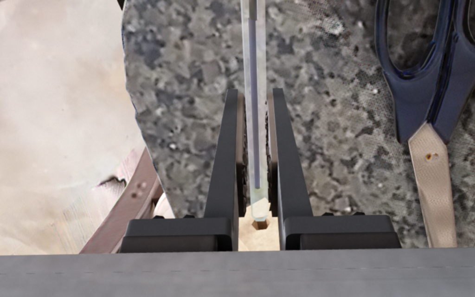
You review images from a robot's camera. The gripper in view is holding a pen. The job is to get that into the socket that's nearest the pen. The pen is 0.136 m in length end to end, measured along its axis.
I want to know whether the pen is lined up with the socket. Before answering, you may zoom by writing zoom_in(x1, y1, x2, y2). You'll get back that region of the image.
zoom_in(200, 150, 300, 250)
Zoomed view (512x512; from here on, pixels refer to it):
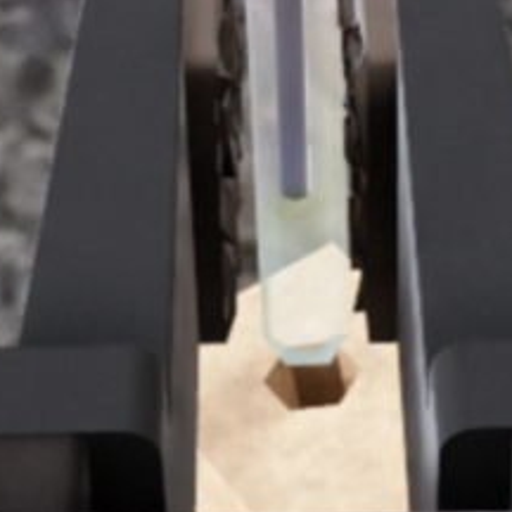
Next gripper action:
Swing the pen's tail end 7° left and 5° farther from the camera, pivoting on its leading end. Shift the pen 1.5 mm closer to the camera. Then slide it straight in.
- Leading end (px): x=305, y=336
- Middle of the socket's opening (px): x=312, y=375
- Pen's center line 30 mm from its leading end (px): x=298, y=110
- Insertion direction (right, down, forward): [0.18, 0.77, 0.62]
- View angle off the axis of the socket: 43°
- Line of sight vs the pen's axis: 40°
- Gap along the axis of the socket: 3.7 mm
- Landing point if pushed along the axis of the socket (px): x=311, y=363
